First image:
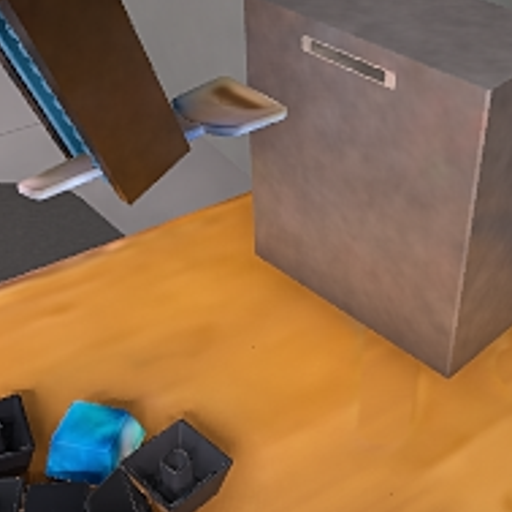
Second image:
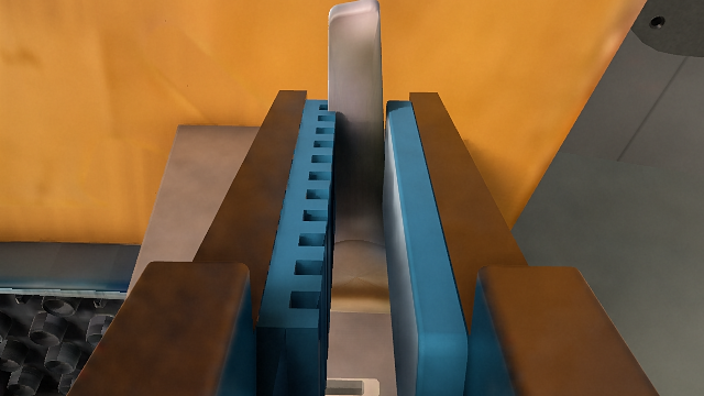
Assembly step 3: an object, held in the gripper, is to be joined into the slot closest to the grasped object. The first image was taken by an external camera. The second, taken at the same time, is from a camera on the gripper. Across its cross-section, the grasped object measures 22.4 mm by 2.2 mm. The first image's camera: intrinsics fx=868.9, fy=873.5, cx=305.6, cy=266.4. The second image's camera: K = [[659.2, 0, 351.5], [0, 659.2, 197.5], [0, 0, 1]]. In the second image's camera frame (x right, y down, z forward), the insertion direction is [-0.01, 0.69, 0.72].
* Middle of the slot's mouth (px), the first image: (346, 61)
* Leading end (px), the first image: (257, 93)
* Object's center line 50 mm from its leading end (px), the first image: (68, 172)
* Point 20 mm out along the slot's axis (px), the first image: (283, 90)
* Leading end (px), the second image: (357, 309)
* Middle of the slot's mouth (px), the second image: (302, 386)
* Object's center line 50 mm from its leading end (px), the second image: (360, 78)
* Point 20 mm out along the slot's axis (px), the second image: (297, 328)
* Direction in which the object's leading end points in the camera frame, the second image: [0.00, 0.66, 0.75]
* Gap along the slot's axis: 18.6 mm
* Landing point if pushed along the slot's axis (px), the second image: (356, 364)
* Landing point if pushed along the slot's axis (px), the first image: (315, 67)
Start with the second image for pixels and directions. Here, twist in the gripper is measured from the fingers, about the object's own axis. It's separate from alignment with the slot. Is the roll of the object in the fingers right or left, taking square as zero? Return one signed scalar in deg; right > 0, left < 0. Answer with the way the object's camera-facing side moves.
-0.2
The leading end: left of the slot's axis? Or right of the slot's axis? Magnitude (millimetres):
Right, 10.3 mm
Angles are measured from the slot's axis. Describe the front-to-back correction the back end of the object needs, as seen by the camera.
Leaning away from the camera
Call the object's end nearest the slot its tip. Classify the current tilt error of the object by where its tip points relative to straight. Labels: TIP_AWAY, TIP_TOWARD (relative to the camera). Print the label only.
TIP_AWAY
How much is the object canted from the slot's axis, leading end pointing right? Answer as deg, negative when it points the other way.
0.9
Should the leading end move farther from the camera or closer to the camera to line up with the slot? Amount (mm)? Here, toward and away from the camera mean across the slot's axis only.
Closer, 4.3 mm
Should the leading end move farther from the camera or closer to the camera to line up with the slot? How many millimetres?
Closer, 4.3 mm
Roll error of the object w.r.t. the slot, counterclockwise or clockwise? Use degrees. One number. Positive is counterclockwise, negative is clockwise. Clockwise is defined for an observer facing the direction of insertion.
0.1
